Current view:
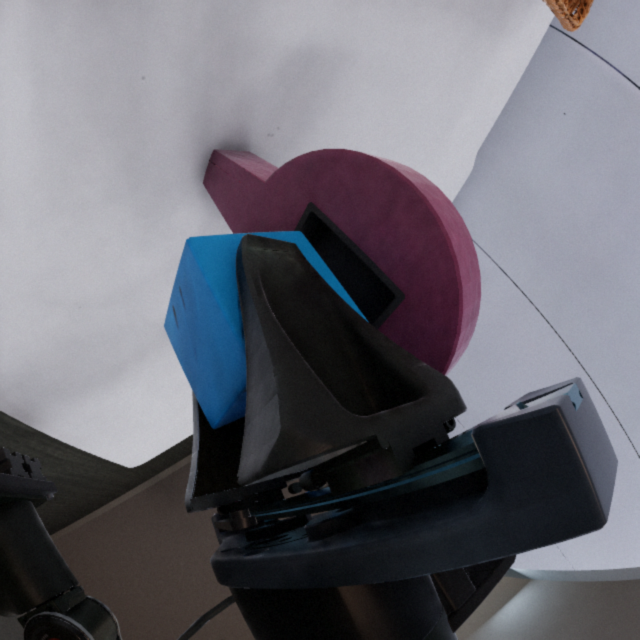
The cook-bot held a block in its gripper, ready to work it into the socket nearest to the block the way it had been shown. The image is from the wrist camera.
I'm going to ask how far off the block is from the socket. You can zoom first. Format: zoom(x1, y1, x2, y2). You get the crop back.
zoom(170, 150, 500, 480)
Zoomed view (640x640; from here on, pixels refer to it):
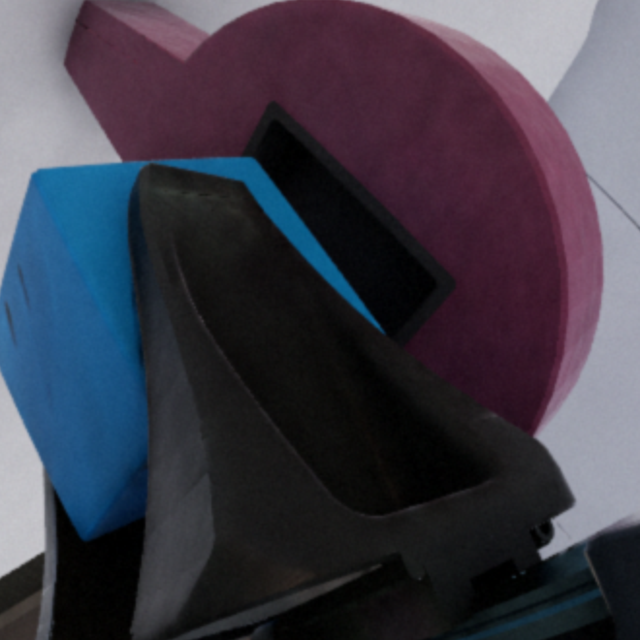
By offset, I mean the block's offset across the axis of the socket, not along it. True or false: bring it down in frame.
False
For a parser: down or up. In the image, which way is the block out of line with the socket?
down
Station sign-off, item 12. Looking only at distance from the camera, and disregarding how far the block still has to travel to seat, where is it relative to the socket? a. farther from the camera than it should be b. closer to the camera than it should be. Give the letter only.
a
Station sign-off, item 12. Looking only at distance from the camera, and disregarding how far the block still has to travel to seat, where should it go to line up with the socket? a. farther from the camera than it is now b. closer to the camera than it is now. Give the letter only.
b
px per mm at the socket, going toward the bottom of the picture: 4.4
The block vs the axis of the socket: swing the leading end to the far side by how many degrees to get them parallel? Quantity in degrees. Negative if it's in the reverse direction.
1
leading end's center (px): [260, 316]
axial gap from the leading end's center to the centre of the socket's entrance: 11.3 mm
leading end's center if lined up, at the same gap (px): [259, 291]
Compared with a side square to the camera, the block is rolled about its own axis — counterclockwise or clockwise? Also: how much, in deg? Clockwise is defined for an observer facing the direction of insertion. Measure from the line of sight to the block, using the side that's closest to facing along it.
counterclockwise, 27°
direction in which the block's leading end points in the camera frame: [0.69, -0.21, 0.69]
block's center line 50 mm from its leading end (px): [52, 372]
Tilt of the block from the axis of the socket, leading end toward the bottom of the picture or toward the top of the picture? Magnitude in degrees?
down, 4°
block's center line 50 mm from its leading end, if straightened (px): [60, 391]
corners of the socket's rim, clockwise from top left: [273, 116], [439, 283], [311, 430], [189, 278]
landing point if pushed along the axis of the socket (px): [294, 304]
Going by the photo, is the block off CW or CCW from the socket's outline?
It's off 4° CW.
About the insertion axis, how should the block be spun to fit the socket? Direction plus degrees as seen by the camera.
CCW 4°
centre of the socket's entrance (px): [293, 280]
